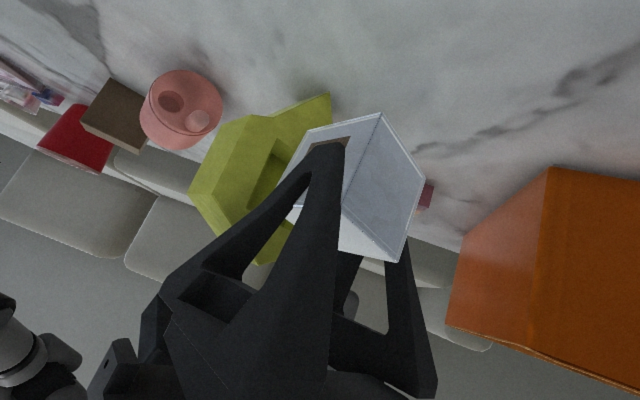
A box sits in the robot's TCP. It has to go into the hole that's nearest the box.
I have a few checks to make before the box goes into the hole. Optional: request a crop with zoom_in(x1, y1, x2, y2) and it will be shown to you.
zoom_in(100, 0, 410, 310)
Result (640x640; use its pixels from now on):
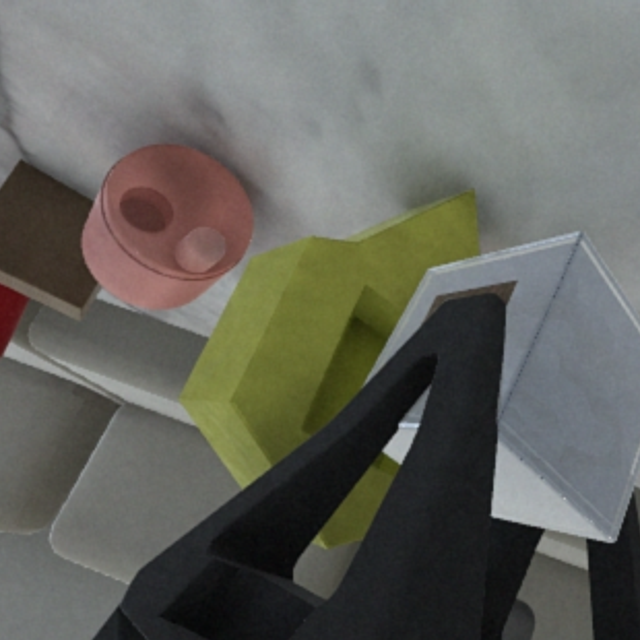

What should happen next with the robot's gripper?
Roll the box 7° counterclockwise, as seen from its rear end. Shift the box 7.2 mm away from the camera. Then slide it straight in.

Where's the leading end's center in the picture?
(446, 394)

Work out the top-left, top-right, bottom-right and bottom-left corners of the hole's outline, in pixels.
(364, 283), (466, 361), (418, 488), (299, 429)

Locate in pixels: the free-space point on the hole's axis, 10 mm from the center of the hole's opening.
(415, 391)

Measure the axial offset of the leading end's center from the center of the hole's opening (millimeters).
30.5 mm

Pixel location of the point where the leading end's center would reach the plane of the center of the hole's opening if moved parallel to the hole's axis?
(373, 391)

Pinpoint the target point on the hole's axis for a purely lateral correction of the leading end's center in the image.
(467, 393)
